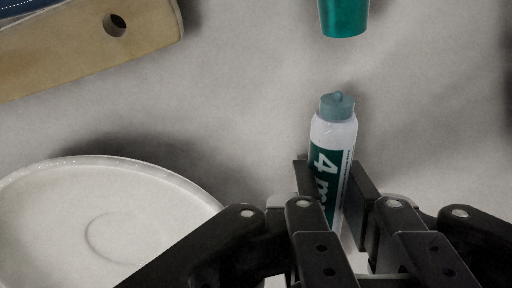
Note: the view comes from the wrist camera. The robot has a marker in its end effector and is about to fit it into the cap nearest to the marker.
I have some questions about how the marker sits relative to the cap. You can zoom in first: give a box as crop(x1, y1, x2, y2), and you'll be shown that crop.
crop(220, 0, 430, 210)
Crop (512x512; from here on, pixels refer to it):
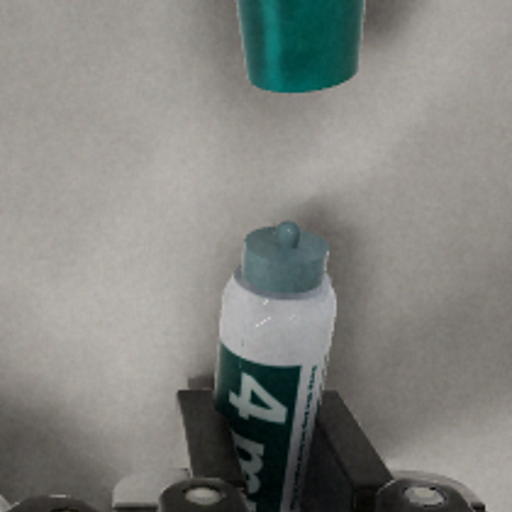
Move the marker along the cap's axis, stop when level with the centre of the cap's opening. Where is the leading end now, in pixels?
(284, 73)
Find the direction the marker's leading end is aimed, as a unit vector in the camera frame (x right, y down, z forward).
[0.01, -0.85, -0.53]
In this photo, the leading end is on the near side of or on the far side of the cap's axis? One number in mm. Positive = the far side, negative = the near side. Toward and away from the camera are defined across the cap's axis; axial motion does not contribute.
0
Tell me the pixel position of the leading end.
(289, 221)
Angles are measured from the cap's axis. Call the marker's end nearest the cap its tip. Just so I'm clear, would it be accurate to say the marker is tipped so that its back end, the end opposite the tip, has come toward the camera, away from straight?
Yes
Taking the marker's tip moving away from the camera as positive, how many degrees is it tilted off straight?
5°
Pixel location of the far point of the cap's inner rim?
(301, 54)
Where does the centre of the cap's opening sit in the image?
(302, 72)
